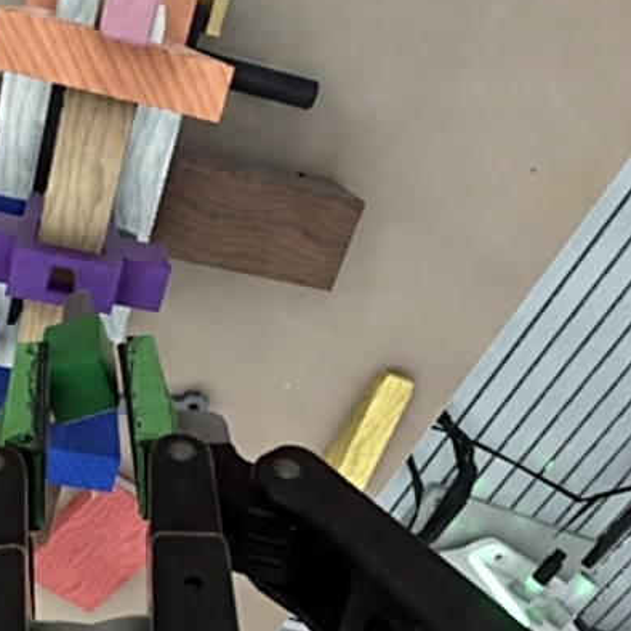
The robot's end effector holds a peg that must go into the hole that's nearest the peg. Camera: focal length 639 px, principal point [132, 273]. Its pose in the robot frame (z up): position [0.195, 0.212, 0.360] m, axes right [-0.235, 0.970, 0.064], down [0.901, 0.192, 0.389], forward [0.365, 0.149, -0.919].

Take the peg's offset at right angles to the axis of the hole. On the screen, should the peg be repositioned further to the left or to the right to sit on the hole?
It should be repositioned further to the left.

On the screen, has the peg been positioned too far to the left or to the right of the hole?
It has been positioned too far to the right.

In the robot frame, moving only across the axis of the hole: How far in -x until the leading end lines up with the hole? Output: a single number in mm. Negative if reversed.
-2.8

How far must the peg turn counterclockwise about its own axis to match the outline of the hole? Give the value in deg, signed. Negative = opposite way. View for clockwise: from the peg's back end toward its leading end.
-30

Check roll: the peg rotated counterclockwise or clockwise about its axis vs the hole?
counterclockwise

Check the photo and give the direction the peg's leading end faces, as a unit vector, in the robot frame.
[0.01, 0.00, -1.00]

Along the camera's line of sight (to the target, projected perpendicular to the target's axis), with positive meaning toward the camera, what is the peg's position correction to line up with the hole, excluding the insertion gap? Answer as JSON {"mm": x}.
{"mm": -2.0}

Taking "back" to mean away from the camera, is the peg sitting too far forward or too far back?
too far forward

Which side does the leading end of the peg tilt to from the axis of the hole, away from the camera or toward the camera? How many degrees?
0 degrees

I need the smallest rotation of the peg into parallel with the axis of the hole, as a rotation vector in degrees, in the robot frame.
[0, 0, 0]

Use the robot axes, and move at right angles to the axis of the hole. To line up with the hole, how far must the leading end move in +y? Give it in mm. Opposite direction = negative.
-5.3

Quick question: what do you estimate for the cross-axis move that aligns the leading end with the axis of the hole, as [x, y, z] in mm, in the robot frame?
[2.8, -5.3, 0.0]

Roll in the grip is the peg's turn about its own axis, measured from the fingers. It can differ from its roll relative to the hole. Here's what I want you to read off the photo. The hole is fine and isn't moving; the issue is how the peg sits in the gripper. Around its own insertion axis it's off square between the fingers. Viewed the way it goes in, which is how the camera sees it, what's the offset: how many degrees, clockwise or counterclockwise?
17 degrees counterclockwise

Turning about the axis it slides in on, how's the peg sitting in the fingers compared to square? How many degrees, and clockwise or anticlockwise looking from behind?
17 degrees anticlockwise
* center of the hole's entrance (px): [63, 281]
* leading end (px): [80, 298]
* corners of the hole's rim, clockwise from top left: [52, 266], [80, 271], [74, 296], [46, 291]
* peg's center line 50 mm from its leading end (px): [78, 388]
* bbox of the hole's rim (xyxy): [46, 266, 80, 296]
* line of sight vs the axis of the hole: 24 degrees
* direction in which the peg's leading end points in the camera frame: [-0.07, -0.38, 0.92]
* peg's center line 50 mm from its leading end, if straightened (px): [78, 389]
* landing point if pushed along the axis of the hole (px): [81, 277]
